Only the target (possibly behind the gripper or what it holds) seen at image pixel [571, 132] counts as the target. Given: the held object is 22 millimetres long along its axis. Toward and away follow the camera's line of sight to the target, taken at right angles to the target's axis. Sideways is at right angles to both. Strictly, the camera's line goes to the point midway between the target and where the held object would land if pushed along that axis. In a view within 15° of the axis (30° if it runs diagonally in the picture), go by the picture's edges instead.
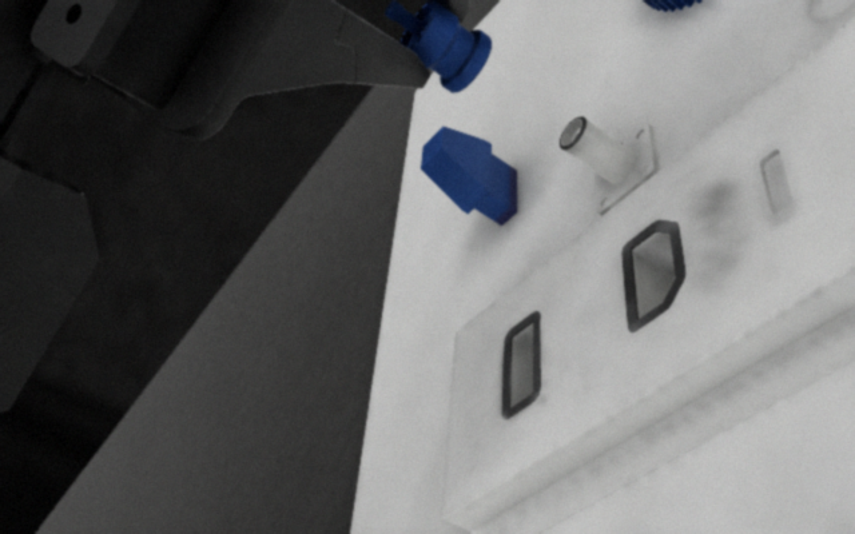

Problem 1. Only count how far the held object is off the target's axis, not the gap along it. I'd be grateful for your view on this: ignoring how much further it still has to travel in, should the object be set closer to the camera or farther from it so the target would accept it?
closer

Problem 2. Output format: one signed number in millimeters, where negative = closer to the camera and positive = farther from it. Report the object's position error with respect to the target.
8

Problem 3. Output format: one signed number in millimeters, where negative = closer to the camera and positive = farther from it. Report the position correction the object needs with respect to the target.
-8
